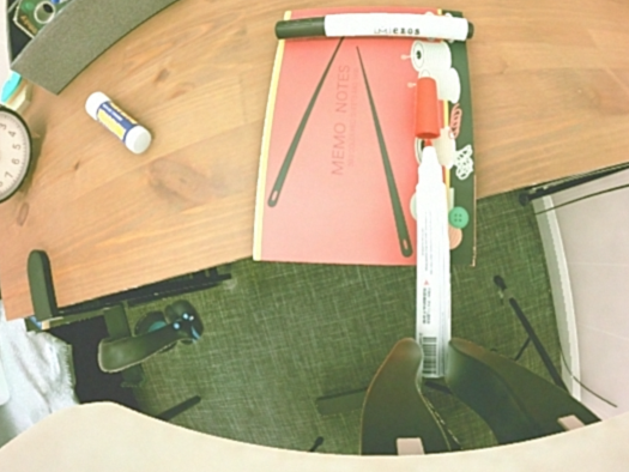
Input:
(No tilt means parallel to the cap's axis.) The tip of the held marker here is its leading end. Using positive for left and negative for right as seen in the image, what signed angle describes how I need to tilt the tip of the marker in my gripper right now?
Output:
-3°

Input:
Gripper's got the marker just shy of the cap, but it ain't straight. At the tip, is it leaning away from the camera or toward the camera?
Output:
Away

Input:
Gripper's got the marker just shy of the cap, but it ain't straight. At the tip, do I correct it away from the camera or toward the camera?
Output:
Toward
